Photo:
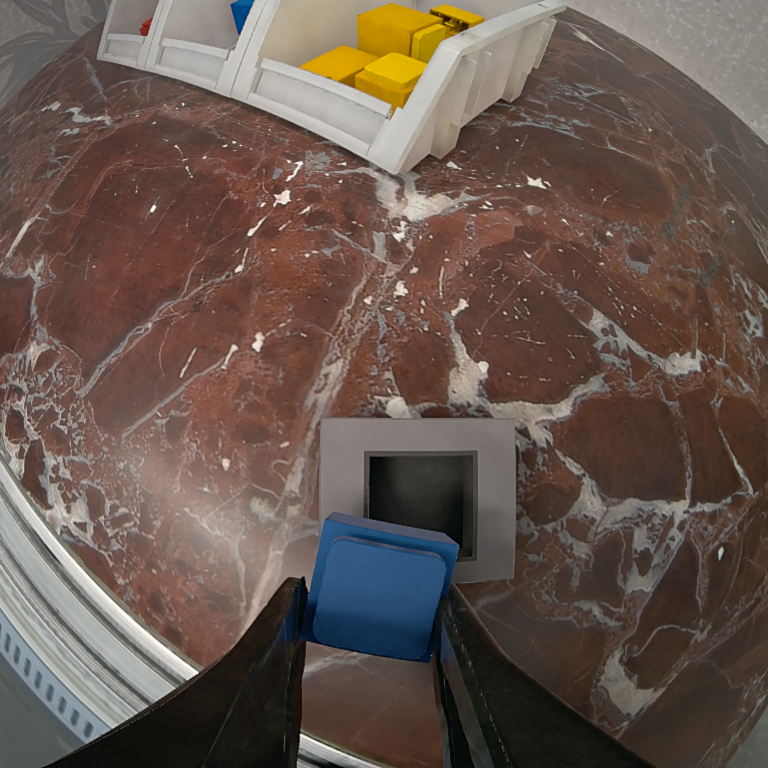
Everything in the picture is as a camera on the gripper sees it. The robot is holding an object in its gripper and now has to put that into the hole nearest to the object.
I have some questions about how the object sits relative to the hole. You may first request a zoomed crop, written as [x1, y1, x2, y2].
[220, 410, 520, 710]
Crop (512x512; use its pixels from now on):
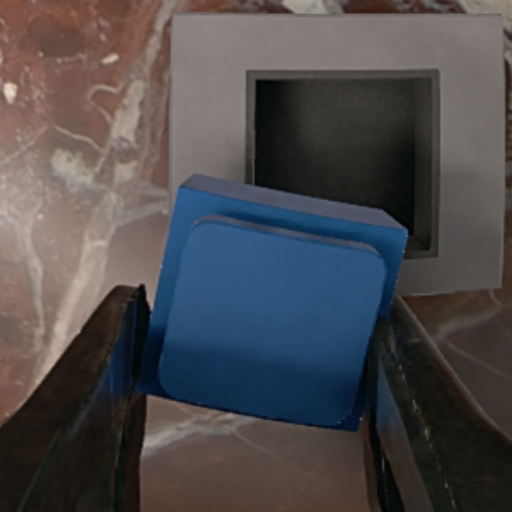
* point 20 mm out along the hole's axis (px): (359, 182)
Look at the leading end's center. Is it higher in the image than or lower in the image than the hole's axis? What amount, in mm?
lower, 18 mm
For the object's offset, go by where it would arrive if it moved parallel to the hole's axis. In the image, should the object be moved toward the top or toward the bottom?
Top
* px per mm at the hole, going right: 5.4
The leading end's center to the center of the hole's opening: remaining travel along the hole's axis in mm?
Hard to tell from nearly end-on: roughly 5 to 18 mm. A side view would settle it.
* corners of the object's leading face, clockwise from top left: (193, 172), (383, 209), (341, 383), (155, 347)
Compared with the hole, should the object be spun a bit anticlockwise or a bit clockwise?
anticlockwise
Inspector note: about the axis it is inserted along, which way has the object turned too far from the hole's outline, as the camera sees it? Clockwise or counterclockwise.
clockwise
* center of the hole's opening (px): (344, 167)
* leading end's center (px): (268, 283)
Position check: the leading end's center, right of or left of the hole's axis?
left
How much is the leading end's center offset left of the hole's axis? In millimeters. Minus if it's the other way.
14
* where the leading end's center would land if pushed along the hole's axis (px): (268, 264)
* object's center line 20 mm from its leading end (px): (270, 321)
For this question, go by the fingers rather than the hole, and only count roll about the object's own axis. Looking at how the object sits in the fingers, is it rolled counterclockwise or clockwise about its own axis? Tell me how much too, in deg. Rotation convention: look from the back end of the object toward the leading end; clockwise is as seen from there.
clockwise, 12 degrees
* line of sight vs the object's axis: 15 degrees
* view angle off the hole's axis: 9 degrees
